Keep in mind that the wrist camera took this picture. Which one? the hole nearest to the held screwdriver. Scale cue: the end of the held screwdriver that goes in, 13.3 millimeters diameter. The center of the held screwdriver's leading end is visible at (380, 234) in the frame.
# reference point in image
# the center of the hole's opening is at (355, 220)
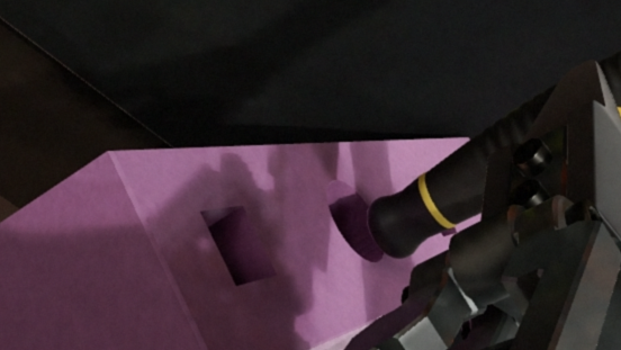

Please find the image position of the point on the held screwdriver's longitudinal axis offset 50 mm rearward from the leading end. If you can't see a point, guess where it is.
(593, 106)
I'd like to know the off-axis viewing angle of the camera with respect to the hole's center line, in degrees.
67°
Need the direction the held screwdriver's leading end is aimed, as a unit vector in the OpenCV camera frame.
[-0.82, 0.52, 0.23]
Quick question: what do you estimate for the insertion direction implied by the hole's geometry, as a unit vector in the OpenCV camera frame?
[-0.83, 0.52, 0.22]
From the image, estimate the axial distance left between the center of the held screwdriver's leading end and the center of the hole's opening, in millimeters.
1.1 mm
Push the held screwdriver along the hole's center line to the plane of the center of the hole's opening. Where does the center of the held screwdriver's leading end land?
(376, 237)
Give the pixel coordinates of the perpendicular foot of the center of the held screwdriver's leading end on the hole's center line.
(360, 217)
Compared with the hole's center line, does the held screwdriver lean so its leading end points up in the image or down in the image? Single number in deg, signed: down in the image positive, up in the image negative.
0
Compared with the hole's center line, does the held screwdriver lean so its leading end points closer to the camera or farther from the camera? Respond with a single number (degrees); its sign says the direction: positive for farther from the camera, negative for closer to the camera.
1
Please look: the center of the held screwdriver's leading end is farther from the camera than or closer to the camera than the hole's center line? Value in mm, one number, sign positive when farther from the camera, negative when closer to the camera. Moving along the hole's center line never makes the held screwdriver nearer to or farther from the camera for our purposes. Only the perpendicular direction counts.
4.4
